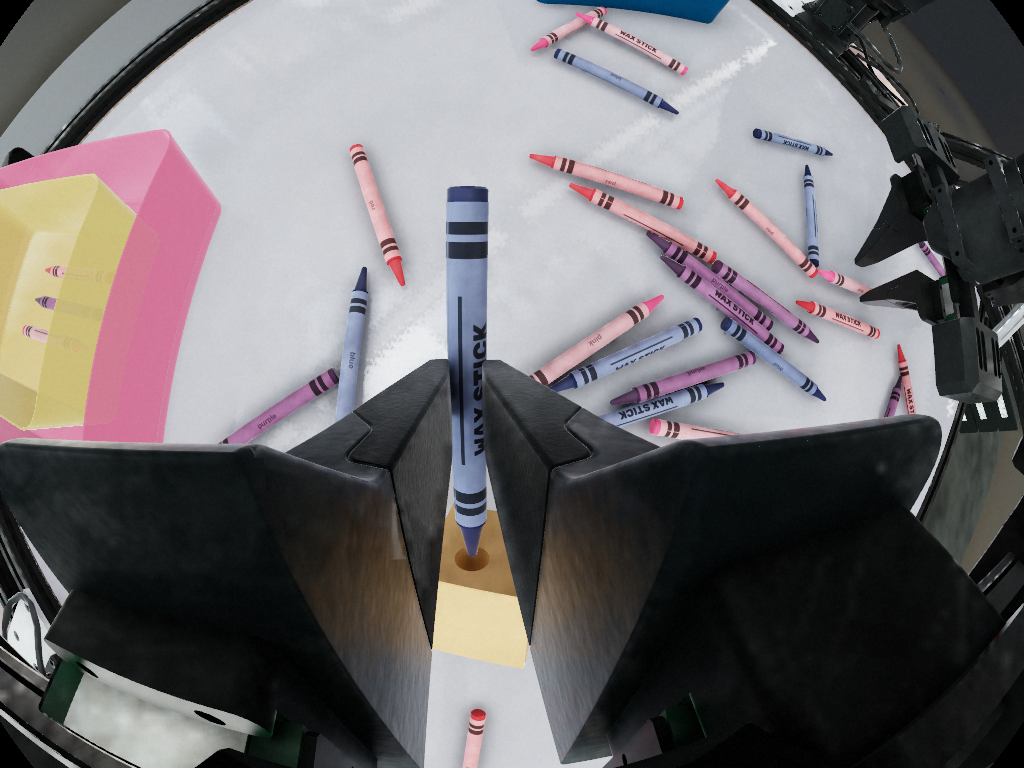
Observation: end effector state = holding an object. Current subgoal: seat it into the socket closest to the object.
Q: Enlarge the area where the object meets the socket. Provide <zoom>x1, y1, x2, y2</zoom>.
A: <zoom>400, 490, 540, 630</zoom>
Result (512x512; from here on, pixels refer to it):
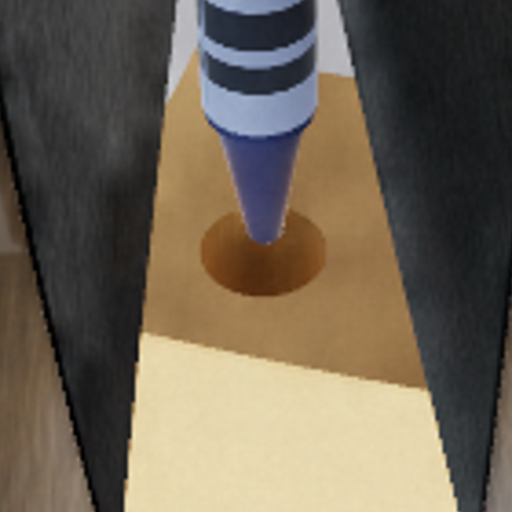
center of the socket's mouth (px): (263, 250)
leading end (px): (265, 236)
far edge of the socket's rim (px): (261, 205)
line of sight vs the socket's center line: 43°
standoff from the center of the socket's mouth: 4.3 mm
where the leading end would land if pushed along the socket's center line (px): (266, 272)

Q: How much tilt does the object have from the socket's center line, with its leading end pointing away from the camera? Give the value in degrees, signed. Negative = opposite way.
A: 0

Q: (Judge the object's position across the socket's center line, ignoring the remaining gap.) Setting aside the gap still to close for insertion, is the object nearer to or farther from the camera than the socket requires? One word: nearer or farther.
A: nearer
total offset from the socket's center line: 2.5 mm
